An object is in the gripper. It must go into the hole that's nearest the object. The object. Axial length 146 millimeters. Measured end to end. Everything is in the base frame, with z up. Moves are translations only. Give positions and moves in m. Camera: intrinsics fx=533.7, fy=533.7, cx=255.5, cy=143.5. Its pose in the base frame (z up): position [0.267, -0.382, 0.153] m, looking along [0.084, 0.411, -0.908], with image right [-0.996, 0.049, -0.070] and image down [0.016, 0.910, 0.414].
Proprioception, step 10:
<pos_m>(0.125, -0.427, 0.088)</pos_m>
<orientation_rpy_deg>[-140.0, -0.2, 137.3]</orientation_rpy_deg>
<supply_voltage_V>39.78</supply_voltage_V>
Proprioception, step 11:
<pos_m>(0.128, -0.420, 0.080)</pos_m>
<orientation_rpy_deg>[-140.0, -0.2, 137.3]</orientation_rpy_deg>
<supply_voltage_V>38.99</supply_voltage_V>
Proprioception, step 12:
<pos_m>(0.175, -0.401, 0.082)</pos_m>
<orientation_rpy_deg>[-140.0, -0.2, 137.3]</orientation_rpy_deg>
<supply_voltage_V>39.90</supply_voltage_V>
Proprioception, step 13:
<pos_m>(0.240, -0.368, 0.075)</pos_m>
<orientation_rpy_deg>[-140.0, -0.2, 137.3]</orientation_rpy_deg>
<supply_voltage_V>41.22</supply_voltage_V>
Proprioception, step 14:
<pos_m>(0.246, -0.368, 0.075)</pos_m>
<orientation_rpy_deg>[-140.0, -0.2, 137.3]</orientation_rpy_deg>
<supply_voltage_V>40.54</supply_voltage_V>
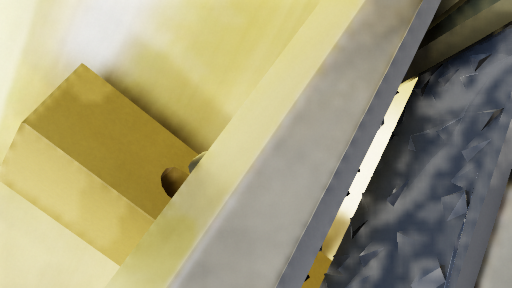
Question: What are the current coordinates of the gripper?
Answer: (0.246, -0.368, 0.075)

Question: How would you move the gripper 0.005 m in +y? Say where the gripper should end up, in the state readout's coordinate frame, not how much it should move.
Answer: (0.246, -0.363, 0.075)

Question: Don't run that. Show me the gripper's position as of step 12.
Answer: (0.175, -0.401, 0.082)

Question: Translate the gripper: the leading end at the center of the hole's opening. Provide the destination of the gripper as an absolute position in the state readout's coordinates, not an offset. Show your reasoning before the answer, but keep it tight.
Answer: Now at (0.246, -0.368, 0.075)
Move by (0.009, 0.008, -0.010)
x: 0.246 + 0.009 = 0.255
y: -0.368 + 0.008 = -0.360
z: 0.075 - 0.010 = 0.065
Answer: (0.255, -0.360, 0.065)
